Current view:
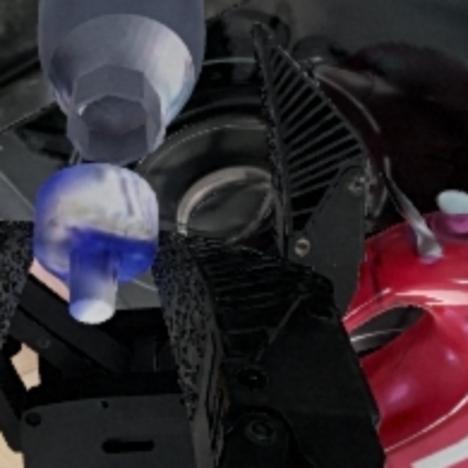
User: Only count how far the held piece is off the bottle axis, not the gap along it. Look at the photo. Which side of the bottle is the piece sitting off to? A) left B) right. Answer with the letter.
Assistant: A
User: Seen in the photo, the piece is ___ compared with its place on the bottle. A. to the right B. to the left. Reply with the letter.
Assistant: B
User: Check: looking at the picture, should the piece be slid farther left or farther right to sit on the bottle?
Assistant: Farther right
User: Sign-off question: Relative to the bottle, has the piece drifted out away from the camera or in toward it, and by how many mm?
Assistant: Out away from the camera, 11.5 mm
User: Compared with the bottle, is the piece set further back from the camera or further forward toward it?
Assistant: Further back
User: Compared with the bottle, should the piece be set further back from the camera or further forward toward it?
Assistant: Further forward
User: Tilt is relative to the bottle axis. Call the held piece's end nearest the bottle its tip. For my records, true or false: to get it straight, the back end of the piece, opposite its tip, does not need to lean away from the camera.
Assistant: True
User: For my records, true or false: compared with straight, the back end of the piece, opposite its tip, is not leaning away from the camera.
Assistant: False
